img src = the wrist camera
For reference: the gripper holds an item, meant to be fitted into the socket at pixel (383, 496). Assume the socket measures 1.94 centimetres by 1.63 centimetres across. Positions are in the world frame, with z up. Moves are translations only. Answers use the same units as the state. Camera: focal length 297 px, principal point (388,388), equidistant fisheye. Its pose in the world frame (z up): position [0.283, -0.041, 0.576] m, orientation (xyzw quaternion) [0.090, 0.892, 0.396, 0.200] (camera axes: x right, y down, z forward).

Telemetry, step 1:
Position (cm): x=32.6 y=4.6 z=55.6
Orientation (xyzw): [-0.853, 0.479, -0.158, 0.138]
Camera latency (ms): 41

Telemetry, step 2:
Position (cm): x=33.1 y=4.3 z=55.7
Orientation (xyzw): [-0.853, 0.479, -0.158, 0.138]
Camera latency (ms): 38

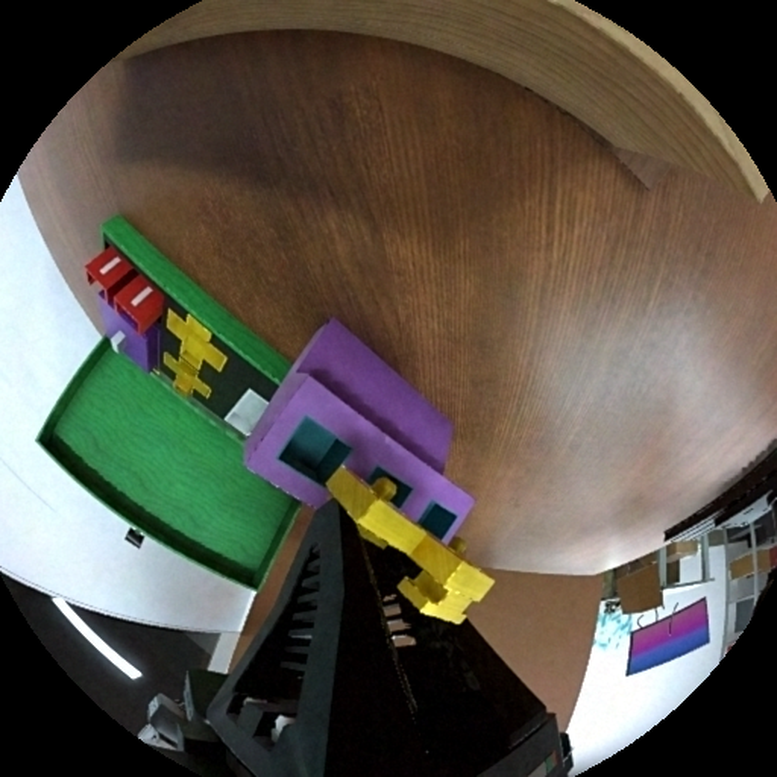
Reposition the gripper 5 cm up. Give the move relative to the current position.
x=0.0 y=0.0 z=5.0
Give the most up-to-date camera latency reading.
38 ms
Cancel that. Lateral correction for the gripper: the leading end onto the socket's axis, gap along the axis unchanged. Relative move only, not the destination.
x=-0.8 y=1.0 z=-0.5
